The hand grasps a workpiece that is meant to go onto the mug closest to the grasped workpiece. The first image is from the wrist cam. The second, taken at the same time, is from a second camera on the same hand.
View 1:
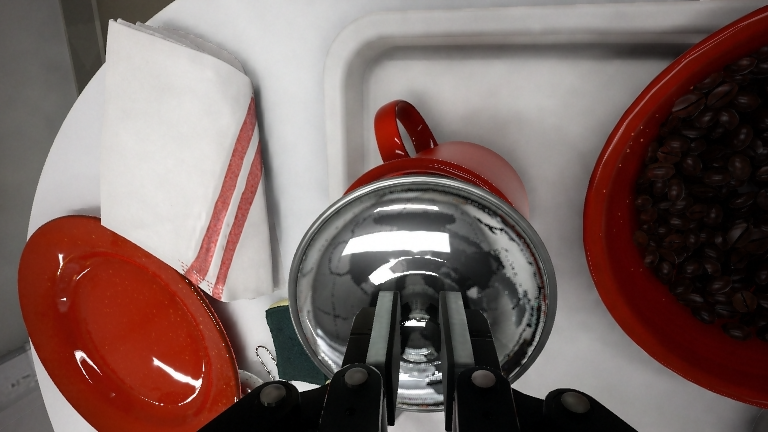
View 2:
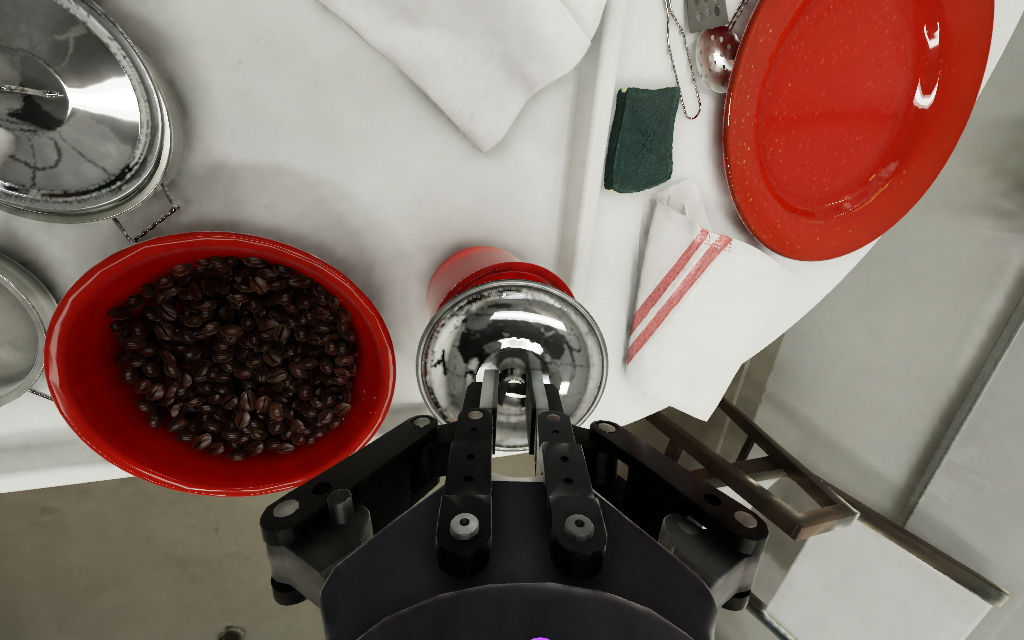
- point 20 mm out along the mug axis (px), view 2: [521, 357]
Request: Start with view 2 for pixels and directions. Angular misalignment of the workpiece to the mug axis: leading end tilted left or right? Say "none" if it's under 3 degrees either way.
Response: right
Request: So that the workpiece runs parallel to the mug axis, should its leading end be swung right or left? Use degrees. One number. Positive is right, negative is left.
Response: -16
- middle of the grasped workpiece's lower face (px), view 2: [512, 370]
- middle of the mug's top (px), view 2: [510, 342]
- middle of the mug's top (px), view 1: [420, 261]
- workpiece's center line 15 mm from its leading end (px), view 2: [512, 385]
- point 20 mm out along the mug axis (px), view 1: [406, 281]
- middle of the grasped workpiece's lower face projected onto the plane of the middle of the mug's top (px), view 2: [495, 342]
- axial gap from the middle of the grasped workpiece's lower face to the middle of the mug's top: 34 mm
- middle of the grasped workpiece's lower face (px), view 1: [418, 302]
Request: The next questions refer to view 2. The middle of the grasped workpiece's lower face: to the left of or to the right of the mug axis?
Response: left
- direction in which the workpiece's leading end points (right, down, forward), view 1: [0.08, -0.33, 0.94]
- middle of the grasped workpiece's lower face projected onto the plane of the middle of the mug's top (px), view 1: [441, 264]
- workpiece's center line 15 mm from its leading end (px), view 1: [418, 325]
